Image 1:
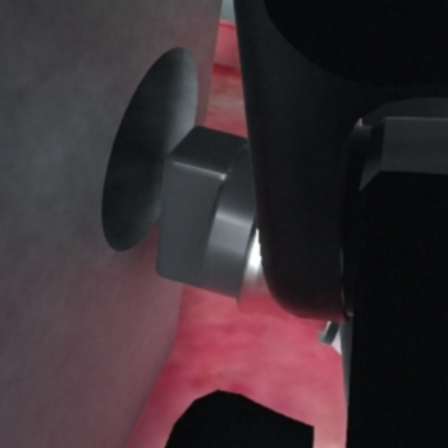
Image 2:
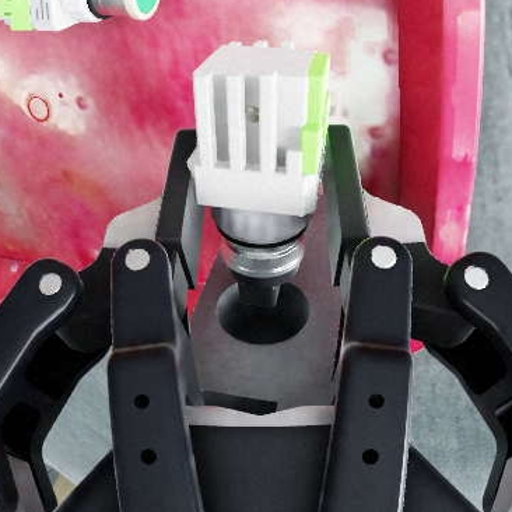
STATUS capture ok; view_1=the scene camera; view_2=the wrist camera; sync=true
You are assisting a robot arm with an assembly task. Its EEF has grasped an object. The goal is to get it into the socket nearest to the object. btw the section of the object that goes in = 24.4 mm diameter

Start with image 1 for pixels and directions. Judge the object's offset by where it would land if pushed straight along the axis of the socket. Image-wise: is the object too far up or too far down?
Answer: Too far down
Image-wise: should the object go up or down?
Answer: Up
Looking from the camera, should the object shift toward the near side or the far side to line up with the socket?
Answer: Near side
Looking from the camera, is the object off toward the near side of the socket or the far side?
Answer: Far side
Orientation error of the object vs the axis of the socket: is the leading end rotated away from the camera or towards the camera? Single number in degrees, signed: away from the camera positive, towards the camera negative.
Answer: 1
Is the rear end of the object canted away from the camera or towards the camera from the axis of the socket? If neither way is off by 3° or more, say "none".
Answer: none
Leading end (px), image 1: (173, 198)
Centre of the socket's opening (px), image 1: (158, 148)
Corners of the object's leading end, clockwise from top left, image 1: (194, 120), (182, 231), (151, 278), (161, 155)
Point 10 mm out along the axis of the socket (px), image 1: (228, 167)
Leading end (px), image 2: (263, 282)
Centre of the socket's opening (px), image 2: (262, 308)
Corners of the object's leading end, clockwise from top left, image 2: (253, 258), (286, 262), (275, 309), (238, 304)
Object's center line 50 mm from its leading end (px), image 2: (261, 139)
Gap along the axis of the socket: 2.3 mm
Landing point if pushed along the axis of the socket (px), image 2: (263, 287)
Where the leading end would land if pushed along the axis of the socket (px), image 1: (158, 194)
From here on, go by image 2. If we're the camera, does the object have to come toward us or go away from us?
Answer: toward us
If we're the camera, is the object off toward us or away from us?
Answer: away from us
